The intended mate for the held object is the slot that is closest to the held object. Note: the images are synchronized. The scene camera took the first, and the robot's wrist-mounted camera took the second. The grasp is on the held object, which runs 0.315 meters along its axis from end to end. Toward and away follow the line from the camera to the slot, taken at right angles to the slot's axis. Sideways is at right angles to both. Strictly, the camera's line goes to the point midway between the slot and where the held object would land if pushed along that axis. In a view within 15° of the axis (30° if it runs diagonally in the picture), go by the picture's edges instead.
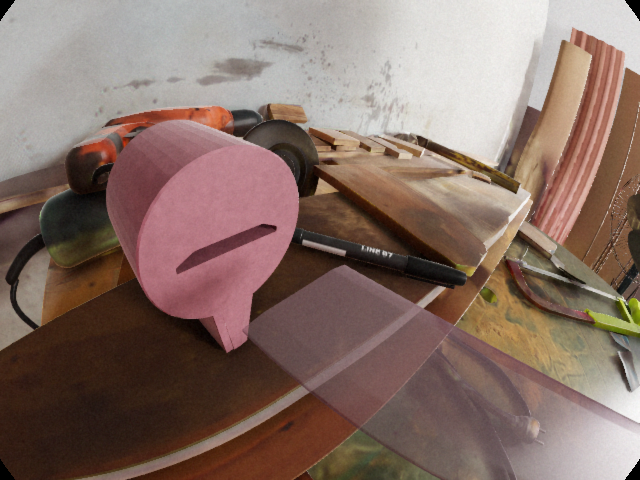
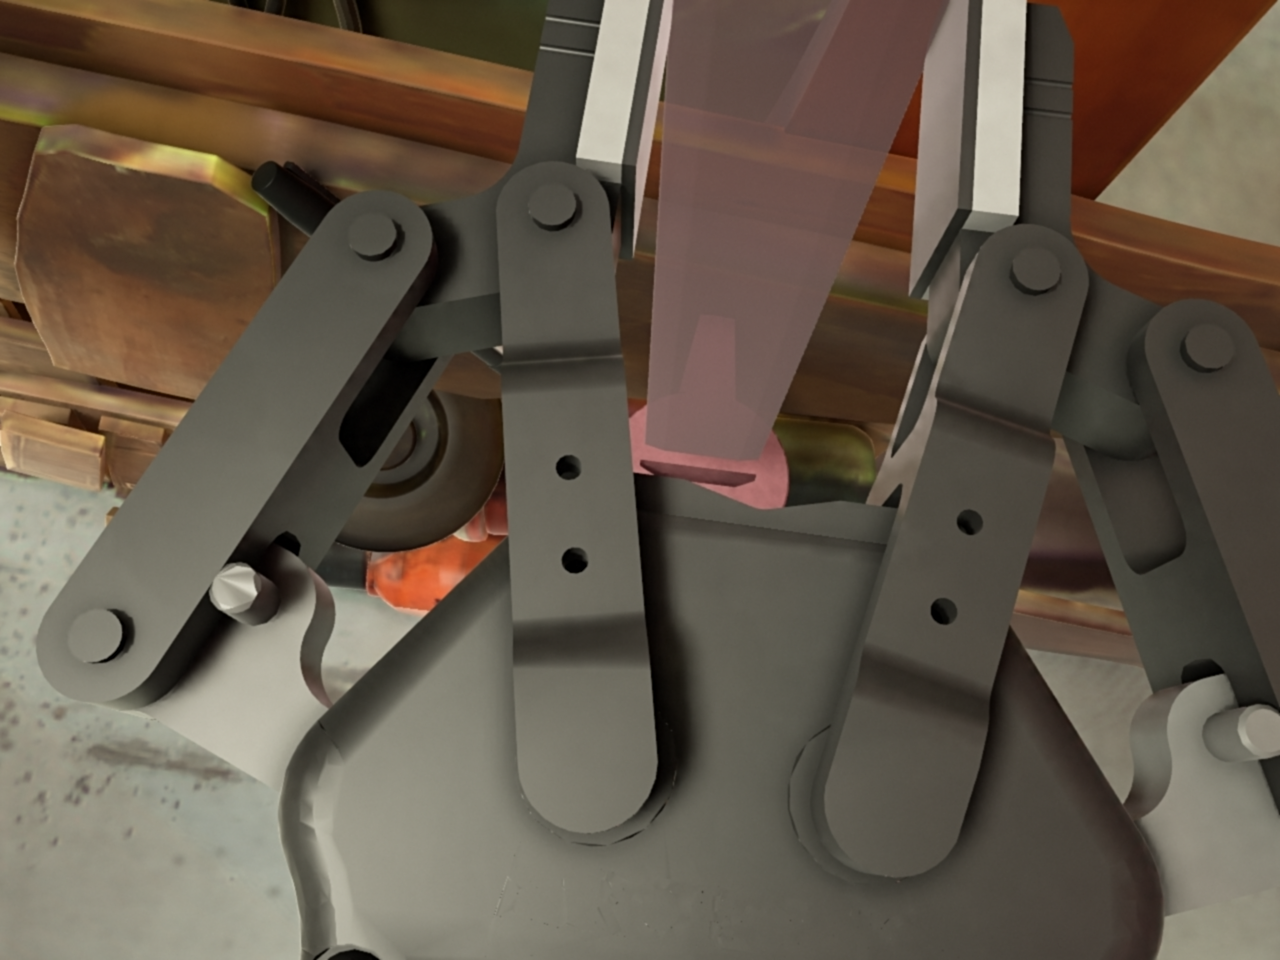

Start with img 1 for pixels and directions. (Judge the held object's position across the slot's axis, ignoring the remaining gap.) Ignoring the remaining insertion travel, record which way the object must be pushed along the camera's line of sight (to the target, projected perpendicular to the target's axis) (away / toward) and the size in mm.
Away, 2.8 mm

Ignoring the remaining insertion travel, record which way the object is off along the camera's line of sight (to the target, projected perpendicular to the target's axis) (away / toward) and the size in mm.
Toward, 2.8 mm

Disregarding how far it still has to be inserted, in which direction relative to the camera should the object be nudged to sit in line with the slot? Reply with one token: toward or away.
away

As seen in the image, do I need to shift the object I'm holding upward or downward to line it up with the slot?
downward

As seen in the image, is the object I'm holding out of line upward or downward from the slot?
upward

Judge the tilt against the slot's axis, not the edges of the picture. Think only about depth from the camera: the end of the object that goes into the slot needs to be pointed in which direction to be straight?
Toward the camera

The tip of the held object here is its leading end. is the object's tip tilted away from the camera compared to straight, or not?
yes

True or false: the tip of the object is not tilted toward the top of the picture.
True

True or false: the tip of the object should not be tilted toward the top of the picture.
False

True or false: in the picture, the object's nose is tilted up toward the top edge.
False
